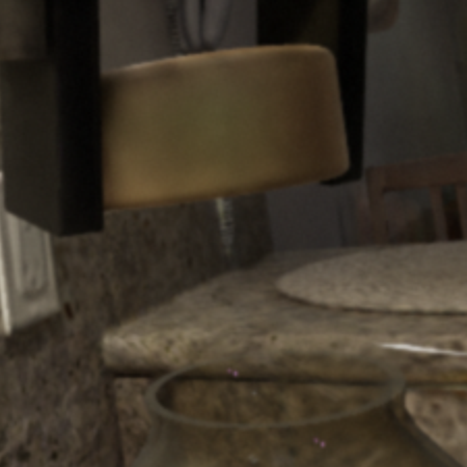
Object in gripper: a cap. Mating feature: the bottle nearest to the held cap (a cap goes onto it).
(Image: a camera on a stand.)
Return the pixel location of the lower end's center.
(198, 193)
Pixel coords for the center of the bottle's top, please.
(268, 382)
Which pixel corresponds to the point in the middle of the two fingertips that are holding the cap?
(190, 215)
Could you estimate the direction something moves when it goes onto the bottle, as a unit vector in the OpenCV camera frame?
[0.14, 0.99, -0.05]
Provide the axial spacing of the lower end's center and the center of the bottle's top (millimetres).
31.8 mm
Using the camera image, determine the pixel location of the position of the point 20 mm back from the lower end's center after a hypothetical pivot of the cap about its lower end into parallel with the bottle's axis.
(182, 80)
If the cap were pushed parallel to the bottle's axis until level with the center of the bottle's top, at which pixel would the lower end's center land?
(225, 376)
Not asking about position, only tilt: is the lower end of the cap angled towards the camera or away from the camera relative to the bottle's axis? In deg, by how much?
away, 1°
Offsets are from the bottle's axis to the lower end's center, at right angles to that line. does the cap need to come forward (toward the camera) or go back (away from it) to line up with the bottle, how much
forward, 5.3 mm
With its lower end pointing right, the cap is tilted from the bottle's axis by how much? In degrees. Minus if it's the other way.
-1
